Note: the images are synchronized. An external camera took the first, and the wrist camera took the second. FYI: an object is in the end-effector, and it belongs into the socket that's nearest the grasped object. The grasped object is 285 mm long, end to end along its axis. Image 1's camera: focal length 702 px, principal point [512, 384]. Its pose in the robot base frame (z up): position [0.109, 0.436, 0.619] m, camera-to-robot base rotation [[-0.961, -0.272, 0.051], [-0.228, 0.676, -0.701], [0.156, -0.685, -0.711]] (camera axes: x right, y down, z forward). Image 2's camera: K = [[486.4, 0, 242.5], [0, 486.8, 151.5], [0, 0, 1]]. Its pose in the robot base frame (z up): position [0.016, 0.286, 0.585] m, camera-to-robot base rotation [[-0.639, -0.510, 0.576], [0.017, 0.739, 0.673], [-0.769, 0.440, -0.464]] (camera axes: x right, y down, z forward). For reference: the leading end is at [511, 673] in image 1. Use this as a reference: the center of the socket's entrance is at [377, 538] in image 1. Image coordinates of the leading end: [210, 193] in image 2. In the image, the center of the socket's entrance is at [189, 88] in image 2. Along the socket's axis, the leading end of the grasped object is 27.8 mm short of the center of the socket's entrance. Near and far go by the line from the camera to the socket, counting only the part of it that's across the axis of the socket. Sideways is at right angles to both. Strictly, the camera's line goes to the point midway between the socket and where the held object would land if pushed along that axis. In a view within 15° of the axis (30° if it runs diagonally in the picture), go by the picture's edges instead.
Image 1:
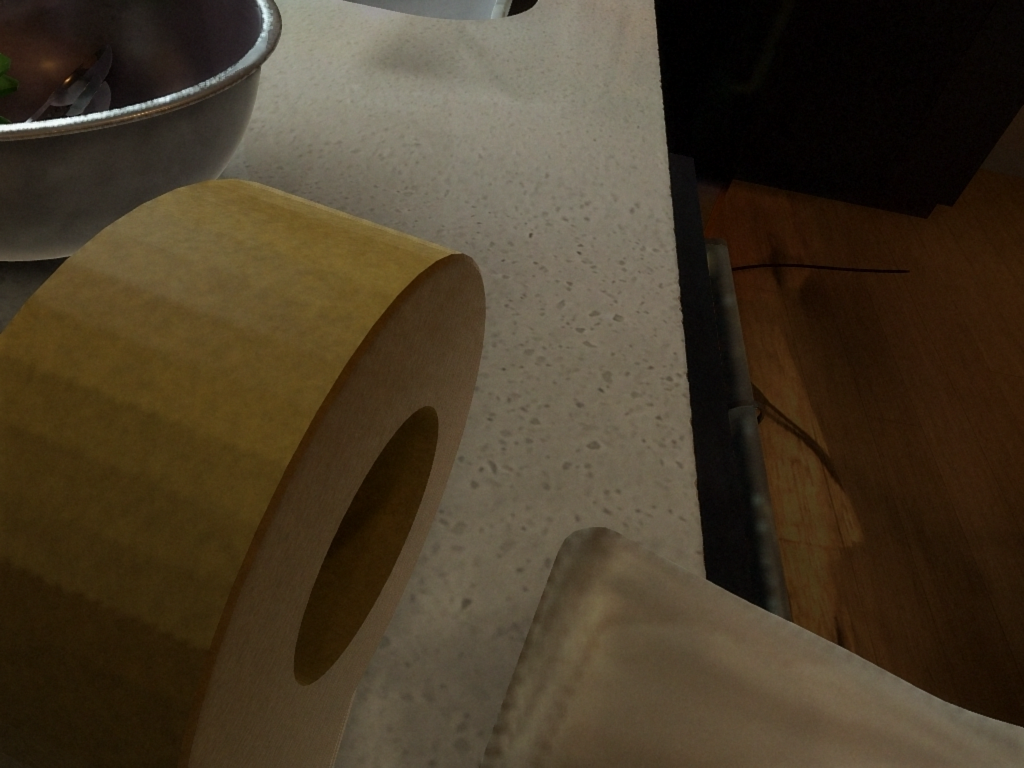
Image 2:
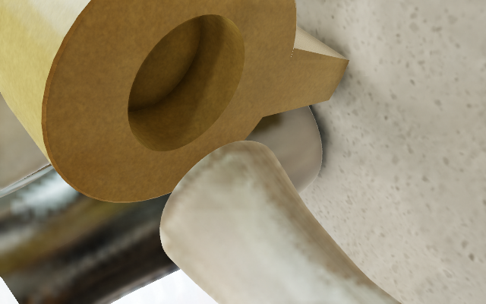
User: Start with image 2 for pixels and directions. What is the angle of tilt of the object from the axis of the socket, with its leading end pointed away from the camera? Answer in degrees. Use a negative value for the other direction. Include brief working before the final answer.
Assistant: If it were straight, the object would be seen about 61° from end-on
It's seen about 61° from end-on
Its tail end leans 61 - 61 = 0°
=> 0
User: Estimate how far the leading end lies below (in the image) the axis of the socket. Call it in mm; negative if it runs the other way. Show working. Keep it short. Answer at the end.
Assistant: Leading end at [210, 193], socket at [189, 88]
Gap along the axis ≈ 27.8 mm
Pushed straight in, it lands at [160, 142]
Its miss has a component of 59.4 px down in the image
Scale that way ≈ 3.0 px/mm
Offset = 59.4 / 3.0 = 19.8 mm
=> 19.8
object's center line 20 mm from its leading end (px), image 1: [658, 736]
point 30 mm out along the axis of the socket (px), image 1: [547, 607]
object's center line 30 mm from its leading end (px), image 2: [274, 261]
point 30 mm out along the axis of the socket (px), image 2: [249, 140]
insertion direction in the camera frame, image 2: [-0.64, -0.58, 0.50]
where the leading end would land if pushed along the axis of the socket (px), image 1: [319, 592]
